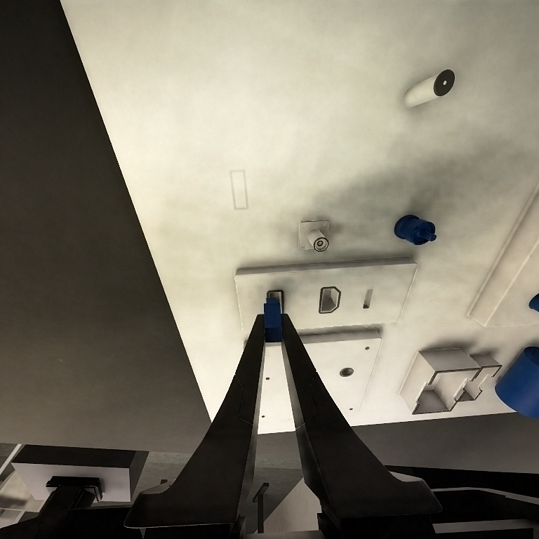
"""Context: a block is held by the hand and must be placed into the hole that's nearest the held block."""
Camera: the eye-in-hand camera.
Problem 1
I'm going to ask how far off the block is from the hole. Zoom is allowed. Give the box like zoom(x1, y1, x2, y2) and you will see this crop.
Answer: zoom(210, 270, 310, 370)
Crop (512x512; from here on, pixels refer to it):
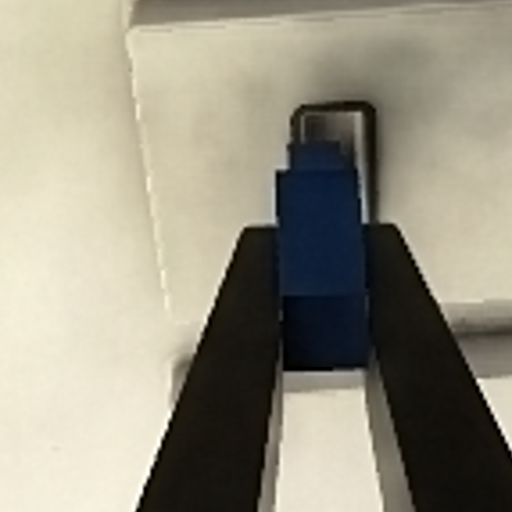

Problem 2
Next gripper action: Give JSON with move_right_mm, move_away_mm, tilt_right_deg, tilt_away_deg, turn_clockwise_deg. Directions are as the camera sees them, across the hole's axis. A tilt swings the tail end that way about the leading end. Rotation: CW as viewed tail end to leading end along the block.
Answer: {"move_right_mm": 3.1, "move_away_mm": -0.4, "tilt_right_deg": 1, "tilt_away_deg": 9, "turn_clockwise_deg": -2}

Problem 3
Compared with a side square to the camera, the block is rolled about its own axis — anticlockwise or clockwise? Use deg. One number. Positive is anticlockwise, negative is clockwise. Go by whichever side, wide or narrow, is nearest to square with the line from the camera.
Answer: -2

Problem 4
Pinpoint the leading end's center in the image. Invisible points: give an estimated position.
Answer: (315, 205)

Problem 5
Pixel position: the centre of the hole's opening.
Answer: (335, 175)

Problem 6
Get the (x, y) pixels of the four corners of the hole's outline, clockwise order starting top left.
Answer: (304, 116), (362, 112), (365, 229), (310, 233)

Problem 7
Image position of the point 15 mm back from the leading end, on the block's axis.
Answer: (320, 274)

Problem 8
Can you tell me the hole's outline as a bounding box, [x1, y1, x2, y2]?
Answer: [304, 112, 365, 233]

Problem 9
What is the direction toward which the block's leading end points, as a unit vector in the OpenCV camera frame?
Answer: [-0.03, -0.32, 0.95]

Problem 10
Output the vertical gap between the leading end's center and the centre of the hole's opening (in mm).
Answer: 5.2

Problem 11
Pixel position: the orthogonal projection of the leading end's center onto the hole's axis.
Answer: (338, 200)

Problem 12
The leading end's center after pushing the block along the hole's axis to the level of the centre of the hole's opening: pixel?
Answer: (313, 180)

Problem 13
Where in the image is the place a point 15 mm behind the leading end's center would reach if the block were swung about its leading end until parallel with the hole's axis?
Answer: (323, 290)
